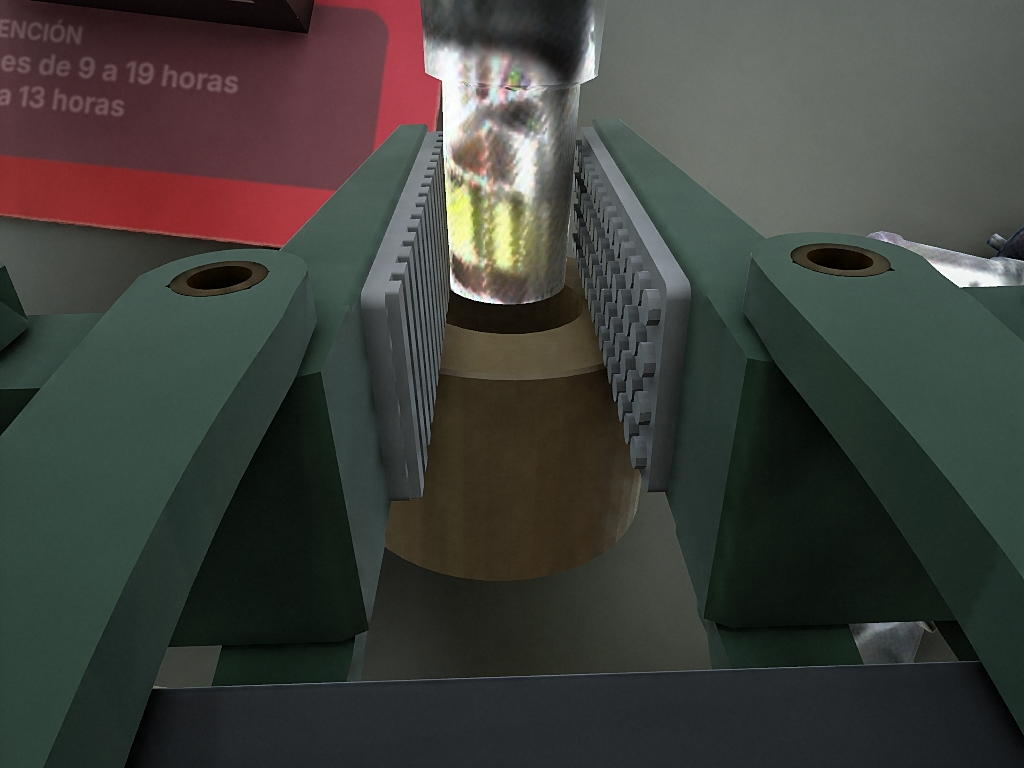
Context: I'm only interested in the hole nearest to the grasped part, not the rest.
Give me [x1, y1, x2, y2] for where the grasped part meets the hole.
[230, 0, 790, 560]
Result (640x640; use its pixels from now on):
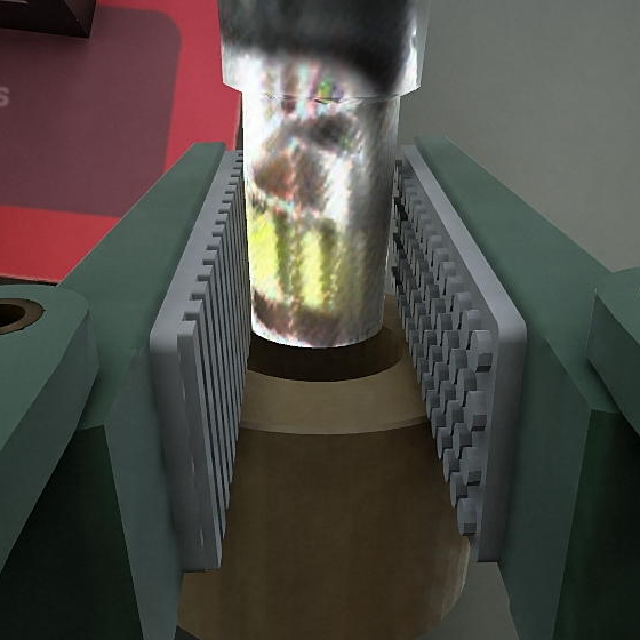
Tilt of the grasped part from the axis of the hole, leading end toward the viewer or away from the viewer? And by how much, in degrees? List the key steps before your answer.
If it were straight, the grasped part would be seen about 70° from end-on
It's seen about 69° from end-on
Its rear end leans 70 - 69 = 1° toward the viewer, so its leading end points away from the viewer
Final answer: Away, 1°
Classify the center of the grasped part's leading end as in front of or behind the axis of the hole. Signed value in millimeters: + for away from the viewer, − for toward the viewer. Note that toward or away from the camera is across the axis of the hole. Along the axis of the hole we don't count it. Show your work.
Leading end at (314, 320), hole at (311, 341)
Gap along the axis ≈ 0.9 mm
Pushed straight in, it lands at (314, 326)
Its miss has a component of 15.8 px away from the viewer
Scale that way ≈ 2.51 px/mm
Offset = 15.8 / 2.51 = 6.3 mm
Final answer: 6.3
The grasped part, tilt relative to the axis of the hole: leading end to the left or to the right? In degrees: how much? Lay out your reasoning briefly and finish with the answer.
Leading end at (314, 320)
30 mm back along its center line: (319, 104)
If it were straight, that would be at (321, 104)
The difference has a component of 2.2 px to the left
At about 7.63 px/mm, that's 2.2 / 7.63 = 0.3 mm
Its rear end leans asin(0.3 / 30) = 1° that way, so its leading end points to the right
Final answer: Right, 1°
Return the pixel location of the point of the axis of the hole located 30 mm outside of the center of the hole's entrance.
(318, 117)
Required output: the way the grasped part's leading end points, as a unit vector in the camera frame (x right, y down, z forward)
[-0.03, 0.87, 0.50]
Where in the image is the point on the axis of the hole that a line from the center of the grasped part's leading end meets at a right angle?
(311, 336)
